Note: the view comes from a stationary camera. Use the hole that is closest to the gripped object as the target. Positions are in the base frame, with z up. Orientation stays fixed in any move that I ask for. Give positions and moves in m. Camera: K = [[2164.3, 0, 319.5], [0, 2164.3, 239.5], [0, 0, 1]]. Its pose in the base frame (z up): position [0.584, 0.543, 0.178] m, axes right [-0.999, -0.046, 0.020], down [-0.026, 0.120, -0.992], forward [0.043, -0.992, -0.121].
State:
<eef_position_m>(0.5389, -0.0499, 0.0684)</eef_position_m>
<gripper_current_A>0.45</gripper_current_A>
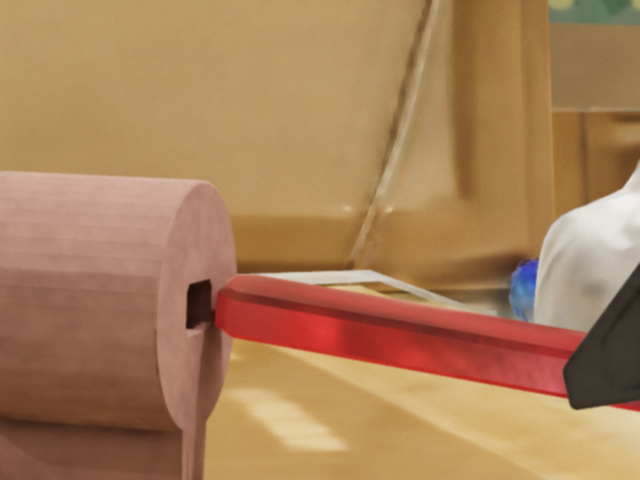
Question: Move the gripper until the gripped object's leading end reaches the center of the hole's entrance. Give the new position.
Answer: (0.5443, -0.0366, 0.0686)
